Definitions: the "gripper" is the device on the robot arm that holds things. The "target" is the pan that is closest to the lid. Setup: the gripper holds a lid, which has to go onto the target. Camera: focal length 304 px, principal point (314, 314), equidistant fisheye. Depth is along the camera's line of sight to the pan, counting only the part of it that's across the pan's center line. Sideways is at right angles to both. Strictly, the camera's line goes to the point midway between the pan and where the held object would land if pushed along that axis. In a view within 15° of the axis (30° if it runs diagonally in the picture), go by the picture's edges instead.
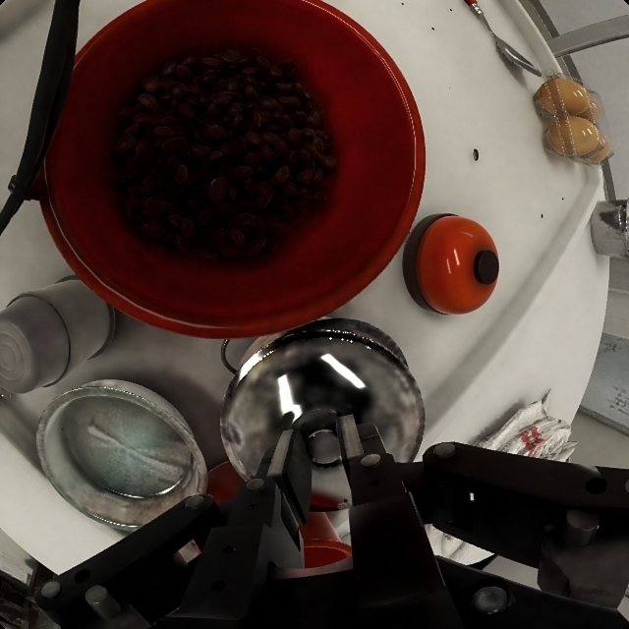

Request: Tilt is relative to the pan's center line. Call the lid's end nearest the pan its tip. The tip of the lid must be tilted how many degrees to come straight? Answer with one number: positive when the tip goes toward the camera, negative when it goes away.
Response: +16°
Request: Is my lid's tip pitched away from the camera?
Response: Yes.
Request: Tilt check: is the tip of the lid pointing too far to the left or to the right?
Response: right
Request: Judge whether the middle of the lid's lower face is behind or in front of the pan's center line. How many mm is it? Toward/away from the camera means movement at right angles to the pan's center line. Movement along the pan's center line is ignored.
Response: In front, 9 mm
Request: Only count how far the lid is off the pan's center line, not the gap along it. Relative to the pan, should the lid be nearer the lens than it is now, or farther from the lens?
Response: Farther
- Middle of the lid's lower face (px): (323, 433)
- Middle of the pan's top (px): (330, 415)
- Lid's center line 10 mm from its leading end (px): (324, 444)
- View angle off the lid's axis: 27°
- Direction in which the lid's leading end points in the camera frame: [-0.01, -0.08, 1.00]
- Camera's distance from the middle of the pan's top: 15.4 cm
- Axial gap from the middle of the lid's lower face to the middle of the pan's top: 18 mm
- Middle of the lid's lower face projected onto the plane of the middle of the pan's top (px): (309, 414)
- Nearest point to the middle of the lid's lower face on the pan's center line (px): (346, 434)
